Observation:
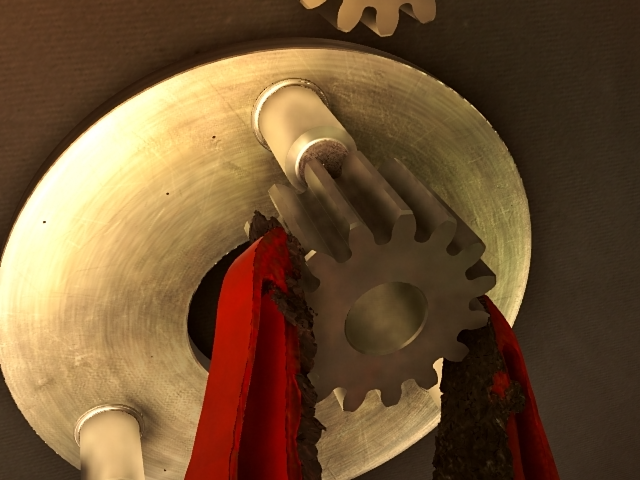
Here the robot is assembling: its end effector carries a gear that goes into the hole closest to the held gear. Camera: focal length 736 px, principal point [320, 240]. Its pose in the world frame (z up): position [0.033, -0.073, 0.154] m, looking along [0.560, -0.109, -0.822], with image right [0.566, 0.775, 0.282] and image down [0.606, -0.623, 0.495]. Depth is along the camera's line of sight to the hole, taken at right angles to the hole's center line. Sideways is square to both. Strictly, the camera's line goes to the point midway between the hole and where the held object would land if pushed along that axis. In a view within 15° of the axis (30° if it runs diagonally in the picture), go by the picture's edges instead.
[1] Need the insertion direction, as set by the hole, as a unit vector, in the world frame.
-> [0.00, 0.00, -1.00]

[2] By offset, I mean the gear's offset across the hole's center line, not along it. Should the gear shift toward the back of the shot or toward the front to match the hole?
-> Toward the back

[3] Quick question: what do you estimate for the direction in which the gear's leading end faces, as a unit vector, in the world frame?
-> [0.00, -0.01, -1.00]

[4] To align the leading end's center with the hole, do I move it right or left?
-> Left

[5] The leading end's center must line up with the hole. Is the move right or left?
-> Left

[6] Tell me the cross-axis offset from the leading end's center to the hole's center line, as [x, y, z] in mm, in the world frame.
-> [25.2, -24.9, 0.0]
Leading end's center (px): [341, 247]
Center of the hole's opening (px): [288, 316]
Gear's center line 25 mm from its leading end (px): [386, 319]
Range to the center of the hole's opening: 18.8 cm
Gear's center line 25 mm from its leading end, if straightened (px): [385, 319]
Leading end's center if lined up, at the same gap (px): [316, 383]
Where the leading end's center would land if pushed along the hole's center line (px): [306, 191]
